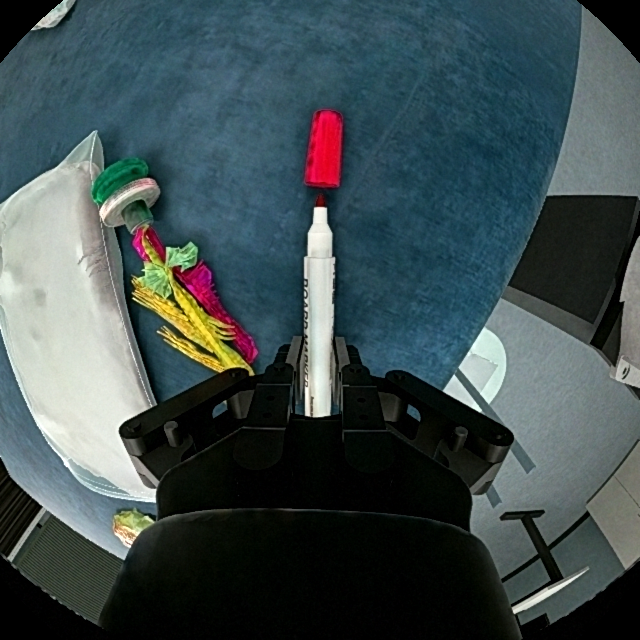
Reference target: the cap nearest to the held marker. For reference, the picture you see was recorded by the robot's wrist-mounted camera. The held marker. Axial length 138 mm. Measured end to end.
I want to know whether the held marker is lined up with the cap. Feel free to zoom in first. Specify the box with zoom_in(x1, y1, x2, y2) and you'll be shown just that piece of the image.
zoom_in(290, 160, 390, 260)
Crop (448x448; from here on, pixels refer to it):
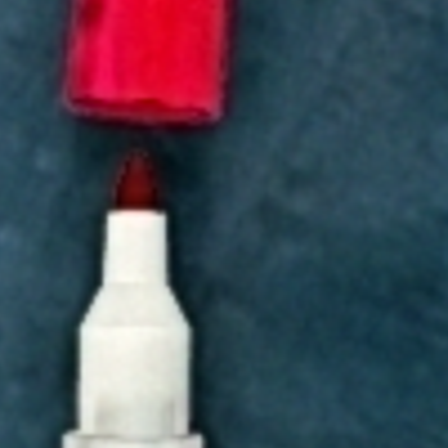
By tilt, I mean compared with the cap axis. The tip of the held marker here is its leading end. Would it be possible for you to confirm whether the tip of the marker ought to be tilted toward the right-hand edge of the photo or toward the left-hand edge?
It ought to be tilted toward the right-hand edge.
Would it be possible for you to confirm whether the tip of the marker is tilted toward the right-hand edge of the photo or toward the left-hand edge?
It is tilted toward the left-hand edge.
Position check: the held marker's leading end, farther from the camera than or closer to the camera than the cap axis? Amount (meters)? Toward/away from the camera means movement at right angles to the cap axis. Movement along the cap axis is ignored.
Can't tell exactly from this view: somewhere between 0.0050 m closer and 0.0100 m farther. I'd look again from closer, or from another side.
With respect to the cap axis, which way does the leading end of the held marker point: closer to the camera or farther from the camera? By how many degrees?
farther, 1.6°
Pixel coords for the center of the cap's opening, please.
(142, 110)
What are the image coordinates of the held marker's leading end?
(137, 153)
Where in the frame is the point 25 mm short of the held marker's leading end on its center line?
(134, 372)
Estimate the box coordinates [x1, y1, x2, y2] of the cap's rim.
[85, 101, 200, 120]
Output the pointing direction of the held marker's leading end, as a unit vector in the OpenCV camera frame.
[0.01, -0.95, -0.30]
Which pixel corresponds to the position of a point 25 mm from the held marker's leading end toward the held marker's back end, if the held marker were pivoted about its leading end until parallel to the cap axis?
(118, 371)
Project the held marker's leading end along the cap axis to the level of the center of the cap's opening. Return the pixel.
(141, 110)
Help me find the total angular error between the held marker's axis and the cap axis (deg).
4.4°
